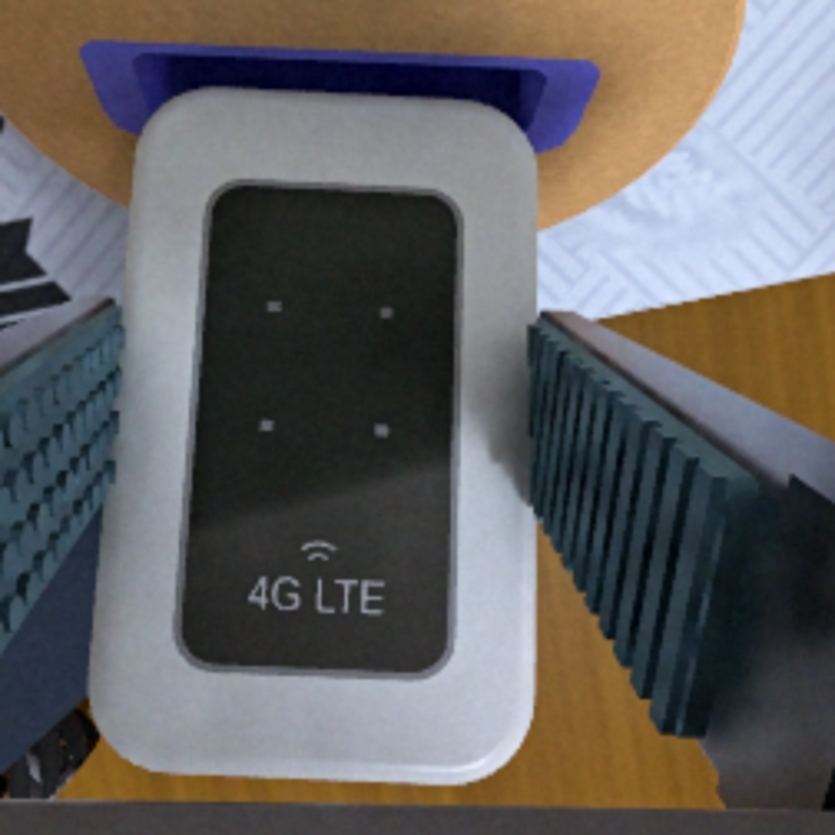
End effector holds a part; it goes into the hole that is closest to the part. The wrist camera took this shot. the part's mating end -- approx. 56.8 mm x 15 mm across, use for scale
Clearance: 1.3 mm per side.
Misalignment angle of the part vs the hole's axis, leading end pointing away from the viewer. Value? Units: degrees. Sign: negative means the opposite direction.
-5
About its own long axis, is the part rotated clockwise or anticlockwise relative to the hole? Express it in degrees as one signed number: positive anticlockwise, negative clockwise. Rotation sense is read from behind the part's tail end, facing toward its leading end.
-1
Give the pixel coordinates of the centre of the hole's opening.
(339, 101)
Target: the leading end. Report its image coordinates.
(339, 113)
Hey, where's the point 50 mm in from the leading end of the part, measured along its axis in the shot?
(324, 445)
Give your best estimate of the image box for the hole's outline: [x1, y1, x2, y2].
[136, 53, 540, 142]
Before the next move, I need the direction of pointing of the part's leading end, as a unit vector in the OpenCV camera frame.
[0.04, -0.99, 0.16]
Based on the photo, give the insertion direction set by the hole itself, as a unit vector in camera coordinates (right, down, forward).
[0.05, -0.97, 0.24]
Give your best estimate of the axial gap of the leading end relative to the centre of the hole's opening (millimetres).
2.2 mm
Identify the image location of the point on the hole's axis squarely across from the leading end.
(338, 114)
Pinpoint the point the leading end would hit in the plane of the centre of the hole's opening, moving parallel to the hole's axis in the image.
(340, 100)
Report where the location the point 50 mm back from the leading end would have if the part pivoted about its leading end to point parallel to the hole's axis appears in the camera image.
(322, 439)
